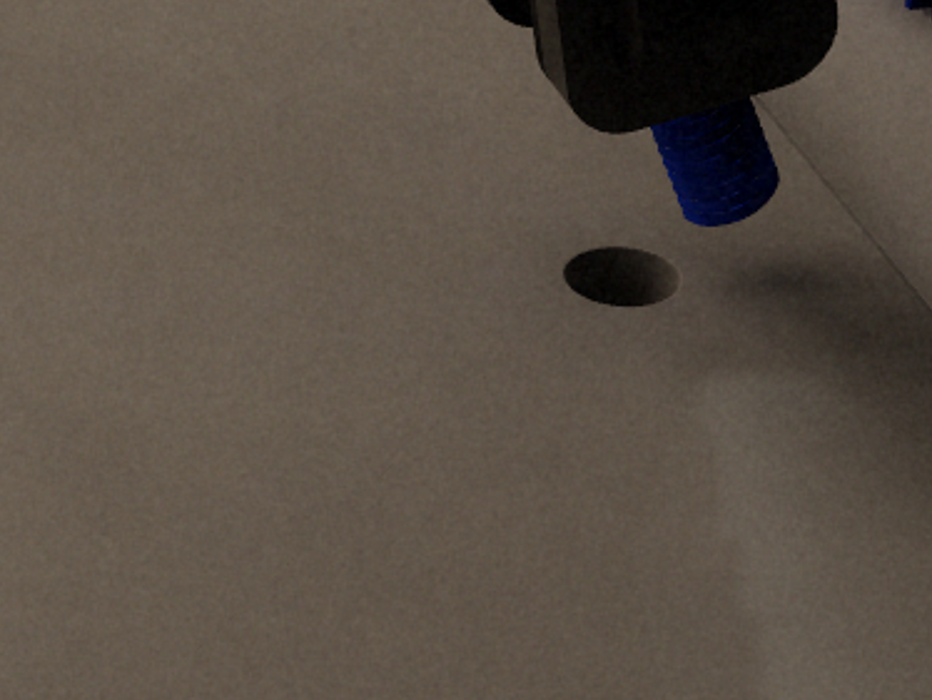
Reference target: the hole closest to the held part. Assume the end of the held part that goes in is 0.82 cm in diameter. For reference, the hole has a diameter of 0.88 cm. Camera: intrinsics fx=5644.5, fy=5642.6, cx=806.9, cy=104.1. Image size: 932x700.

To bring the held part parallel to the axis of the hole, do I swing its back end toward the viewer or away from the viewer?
Away

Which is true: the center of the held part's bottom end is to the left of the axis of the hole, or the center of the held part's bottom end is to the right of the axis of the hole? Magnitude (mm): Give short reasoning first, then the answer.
Lower end at (731, 194), hole at (622, 275)
Gap along the axis ≈ 6.1 mm
Pushed straight in, it lands at (725, 261)
Its miss has a component of 101.0 px to the right
Scale that way ≈ 12.66 px/mm
Offset = 101.0 / 12.66 = 8.0 mm
Final answer: Right, 8.0 mm

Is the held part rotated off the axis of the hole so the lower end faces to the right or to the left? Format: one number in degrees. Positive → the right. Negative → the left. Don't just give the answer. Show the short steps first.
Lower end at (731, 194)
10 mm back along its center line: (693, 95)
If it were straight, that would be at (741, 82)
The difference has a component of 46.2 px to the left
At about 12.84 px/mm, that's 46.2 / 12.84 = 3.6 mm
Its back end leans asin(3.6 / 10) = 21° that way, so its lower end points to the right
Final answer: 21

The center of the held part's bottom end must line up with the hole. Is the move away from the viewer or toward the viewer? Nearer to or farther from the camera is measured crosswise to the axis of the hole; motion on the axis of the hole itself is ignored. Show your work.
Lower end at (731, 194), hole at (622, 275)
Gap along the axis ≈ 6.1 mm
Pushed straight in, it lands at (725, 261)
Its miss has a component of 22.7 px away from the viewer
Scale that way ≈ 6.36 px/mm
Offset = 22.7 / 6.36 = 3.6 mm
Final answer: Toward

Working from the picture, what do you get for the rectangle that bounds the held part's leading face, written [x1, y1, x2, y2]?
[681, 160, 780, 227]

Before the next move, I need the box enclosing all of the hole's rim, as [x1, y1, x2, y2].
[566, 247, 679, 304]

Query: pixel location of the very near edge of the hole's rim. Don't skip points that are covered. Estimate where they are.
(619, 304)

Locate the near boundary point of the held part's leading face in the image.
(731, 225)

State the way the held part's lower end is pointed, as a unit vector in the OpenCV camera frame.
[0.28, 0.78, 0.56]

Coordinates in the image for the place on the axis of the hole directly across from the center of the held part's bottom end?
(627, 207)

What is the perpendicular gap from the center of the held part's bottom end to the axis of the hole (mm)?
8.7 mm
